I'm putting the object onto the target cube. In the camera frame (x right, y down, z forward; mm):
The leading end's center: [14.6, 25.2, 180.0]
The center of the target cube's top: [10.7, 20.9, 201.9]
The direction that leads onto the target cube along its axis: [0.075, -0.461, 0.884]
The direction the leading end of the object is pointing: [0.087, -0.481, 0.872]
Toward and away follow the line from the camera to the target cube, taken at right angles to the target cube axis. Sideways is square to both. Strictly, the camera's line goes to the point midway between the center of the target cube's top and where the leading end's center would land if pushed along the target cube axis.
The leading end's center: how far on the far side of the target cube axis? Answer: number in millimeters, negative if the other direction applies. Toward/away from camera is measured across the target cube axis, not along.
-6

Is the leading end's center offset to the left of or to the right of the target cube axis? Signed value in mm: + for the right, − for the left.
6

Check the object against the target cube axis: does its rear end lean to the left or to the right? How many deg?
Left, 1°

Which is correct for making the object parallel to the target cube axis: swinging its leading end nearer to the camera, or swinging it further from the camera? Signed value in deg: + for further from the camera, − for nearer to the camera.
1
